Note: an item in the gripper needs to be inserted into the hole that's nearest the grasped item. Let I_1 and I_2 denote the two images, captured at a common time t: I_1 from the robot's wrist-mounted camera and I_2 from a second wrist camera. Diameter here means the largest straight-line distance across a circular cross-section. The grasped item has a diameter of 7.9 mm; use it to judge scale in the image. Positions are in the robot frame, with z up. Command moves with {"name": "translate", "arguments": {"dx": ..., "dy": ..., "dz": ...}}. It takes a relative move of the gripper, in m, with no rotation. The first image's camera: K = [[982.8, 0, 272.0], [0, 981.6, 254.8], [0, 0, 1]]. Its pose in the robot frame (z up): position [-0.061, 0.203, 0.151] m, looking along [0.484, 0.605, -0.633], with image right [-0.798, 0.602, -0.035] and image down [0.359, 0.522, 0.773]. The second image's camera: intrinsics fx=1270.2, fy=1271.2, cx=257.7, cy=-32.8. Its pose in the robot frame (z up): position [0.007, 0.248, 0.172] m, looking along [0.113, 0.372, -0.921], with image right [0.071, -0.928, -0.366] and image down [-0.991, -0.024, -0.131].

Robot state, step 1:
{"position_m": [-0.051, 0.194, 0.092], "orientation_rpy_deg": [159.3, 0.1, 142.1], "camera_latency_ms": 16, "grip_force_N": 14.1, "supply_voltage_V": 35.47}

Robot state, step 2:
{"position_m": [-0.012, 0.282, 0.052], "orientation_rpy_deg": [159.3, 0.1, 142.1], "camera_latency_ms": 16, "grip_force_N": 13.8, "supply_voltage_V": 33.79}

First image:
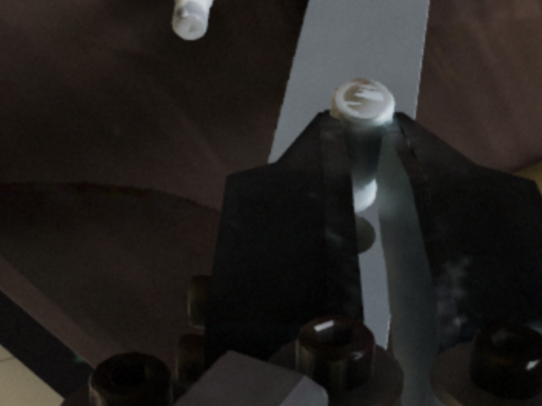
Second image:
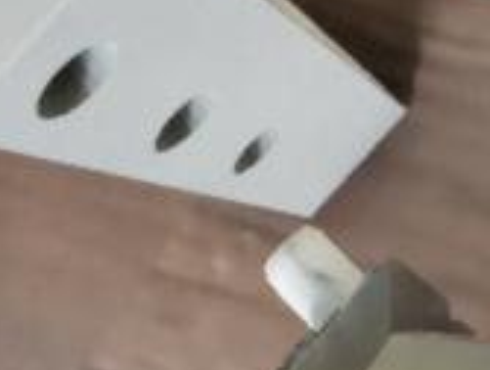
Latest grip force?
13.8 N
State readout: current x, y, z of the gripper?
[-0.012, 0.282, 0.052]
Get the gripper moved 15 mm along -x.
{"name": "translate", "arguments": {"dx": -0.015, "dy": 0.000, "dz": 0.000}}
